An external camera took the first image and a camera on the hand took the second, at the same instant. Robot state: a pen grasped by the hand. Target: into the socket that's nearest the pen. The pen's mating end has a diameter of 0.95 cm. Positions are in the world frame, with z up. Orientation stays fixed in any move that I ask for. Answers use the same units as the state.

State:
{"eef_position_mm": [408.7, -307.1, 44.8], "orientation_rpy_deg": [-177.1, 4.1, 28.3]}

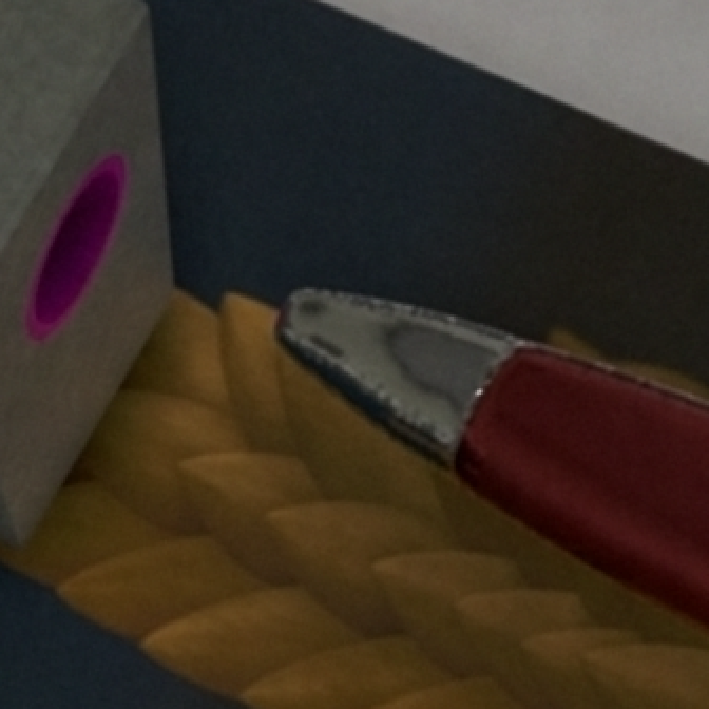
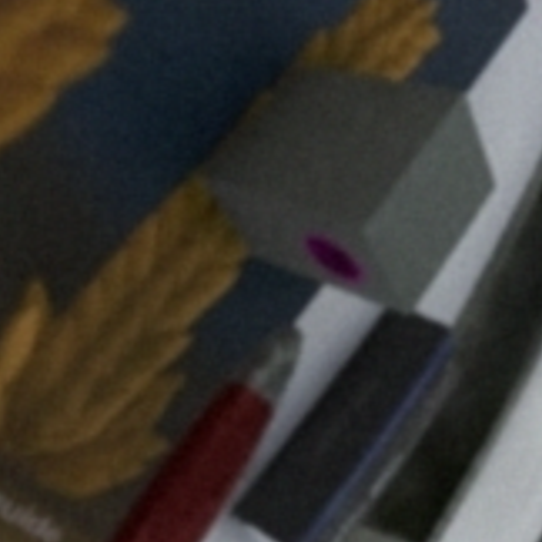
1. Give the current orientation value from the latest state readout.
[-177.1, 4.1, 28.3]
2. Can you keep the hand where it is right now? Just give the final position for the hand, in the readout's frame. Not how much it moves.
[408.7, -307.1, 44.8]
